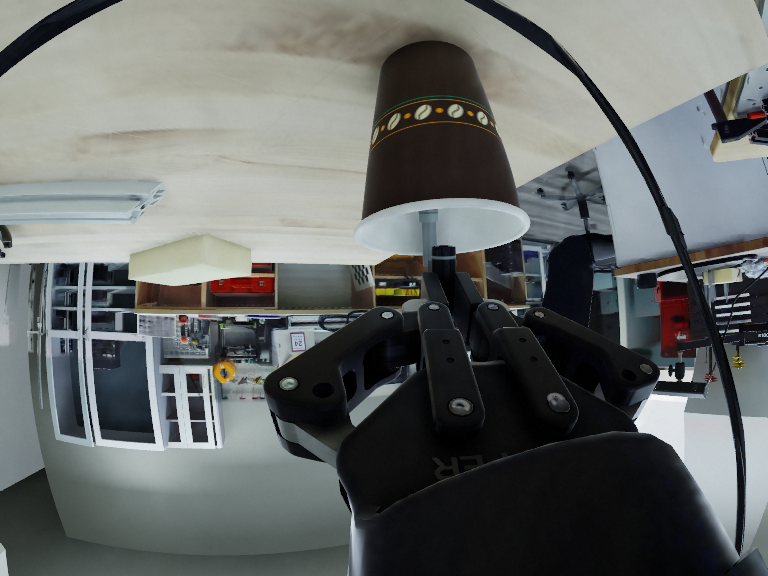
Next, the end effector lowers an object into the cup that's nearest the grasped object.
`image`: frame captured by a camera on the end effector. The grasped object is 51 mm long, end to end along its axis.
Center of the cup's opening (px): (442, 236)
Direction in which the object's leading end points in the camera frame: [-0.03, -0.98, -0.20]
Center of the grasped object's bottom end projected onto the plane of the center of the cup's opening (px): (442, 238)
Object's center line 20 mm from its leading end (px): (443, 284)
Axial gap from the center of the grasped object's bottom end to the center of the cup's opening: 0.0038 m
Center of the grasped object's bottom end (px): (443, 246)
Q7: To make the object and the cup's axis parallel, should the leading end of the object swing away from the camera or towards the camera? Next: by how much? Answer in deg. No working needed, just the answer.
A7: Away, 18°
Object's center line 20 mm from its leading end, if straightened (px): (445, 284)
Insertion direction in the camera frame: [-0.04, -0.99, 0.12]
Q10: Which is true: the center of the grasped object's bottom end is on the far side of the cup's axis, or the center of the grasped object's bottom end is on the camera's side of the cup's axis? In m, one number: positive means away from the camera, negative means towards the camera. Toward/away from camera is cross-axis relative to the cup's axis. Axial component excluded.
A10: 0.0044
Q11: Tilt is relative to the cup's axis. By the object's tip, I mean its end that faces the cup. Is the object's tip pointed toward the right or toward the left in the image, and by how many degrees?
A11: Toward the right, 3°
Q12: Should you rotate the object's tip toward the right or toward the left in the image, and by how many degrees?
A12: Toward the left, 3°
